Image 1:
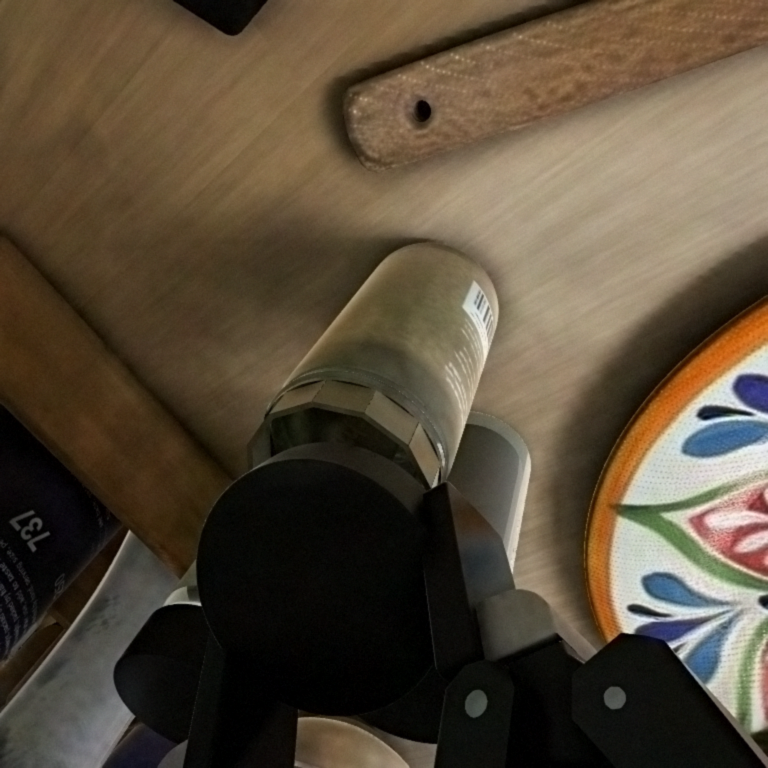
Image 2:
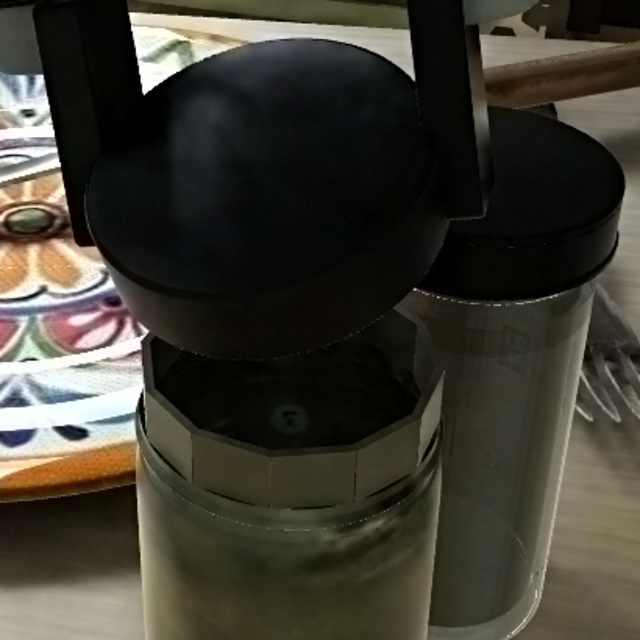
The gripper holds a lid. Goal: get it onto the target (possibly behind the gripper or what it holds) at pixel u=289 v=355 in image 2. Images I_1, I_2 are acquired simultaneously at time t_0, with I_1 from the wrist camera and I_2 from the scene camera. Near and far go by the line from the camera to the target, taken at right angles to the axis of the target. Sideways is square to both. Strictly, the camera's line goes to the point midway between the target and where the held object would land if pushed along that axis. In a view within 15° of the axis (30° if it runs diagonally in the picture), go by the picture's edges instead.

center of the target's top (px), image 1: (335, 486)
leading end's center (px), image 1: (337, 563)
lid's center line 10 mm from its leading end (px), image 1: (318, 584)
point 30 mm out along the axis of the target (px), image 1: (282, 583)
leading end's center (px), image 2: (276, 218)
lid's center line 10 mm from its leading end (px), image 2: (259, 171)
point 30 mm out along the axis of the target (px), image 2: (293, 180)
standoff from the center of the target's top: 19.1 mm
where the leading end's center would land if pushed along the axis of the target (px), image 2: (274, 324)
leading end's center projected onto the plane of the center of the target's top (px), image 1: (365, 503)
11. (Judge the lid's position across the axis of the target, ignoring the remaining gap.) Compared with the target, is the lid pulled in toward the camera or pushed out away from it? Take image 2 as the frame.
Pushed out
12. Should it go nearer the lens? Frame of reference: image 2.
Yes
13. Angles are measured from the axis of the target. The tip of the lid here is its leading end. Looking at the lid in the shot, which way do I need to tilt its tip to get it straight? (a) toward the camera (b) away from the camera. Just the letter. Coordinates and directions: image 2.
a
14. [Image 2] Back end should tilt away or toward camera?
away
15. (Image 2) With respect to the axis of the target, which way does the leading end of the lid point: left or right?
right
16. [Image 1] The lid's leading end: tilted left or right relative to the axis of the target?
right
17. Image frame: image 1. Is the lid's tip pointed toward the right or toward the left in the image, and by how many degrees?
Toward the right, 9°
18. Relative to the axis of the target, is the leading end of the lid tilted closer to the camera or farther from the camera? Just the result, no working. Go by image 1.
farther
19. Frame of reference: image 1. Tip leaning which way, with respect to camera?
Away from the camera.
